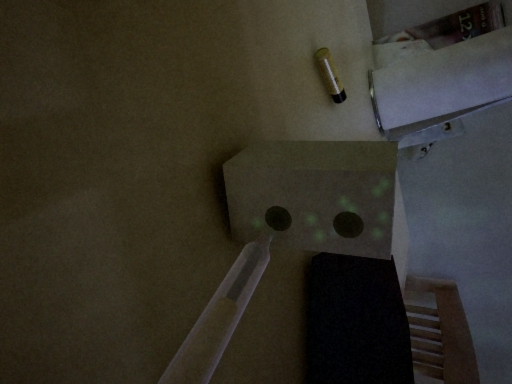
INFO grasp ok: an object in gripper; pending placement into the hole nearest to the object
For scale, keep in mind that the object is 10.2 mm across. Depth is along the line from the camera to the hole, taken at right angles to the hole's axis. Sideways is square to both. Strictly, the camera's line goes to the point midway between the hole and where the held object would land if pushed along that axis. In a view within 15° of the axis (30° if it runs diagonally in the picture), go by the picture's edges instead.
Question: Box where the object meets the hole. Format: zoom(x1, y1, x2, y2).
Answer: zoom(210, 200, 320, 310)
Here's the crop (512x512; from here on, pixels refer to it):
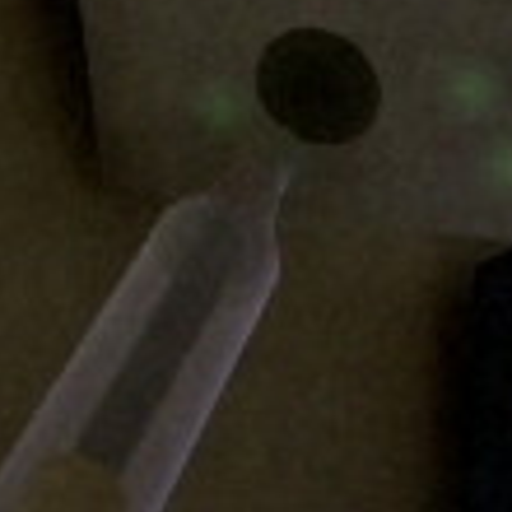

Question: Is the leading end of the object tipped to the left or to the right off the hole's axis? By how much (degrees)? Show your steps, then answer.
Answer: Leading end at [274, 150]
30 mm back along its center line: [155, 360]
If it were straight, that would be at [135, 351]
The difference has a component of 21.4 px to the right
At about 14.2 px/mm, that's 21.4 / 14.2 = 1.5 mm
Its rear end leans asin(1.5 / 30) = 3° that way, so its leading end points to the left
Final answer: 3° left

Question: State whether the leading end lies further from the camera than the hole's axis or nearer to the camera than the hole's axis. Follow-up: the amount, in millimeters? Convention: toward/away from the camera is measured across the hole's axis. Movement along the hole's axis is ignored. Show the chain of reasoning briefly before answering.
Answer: Leading end at [274, 150], hole at [317, 87]
Gap along the axis ≈ 12.9 mm
Pushed straight in, it lands at [320, 84]
Its miss has a component of 4.6 px nearer to the camera
Scale that way ≈ 9.06 px/mm
Offset = 4.6 / 9.06 = 0.5 mm
Final answer: 0.5 mm nearer

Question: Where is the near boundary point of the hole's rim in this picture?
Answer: [349, 40]

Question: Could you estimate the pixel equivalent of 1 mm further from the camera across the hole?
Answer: 9.0

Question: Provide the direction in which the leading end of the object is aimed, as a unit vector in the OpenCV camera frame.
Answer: [0.31, -0.40, 0.86]

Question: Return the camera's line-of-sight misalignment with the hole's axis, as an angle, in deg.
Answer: 33
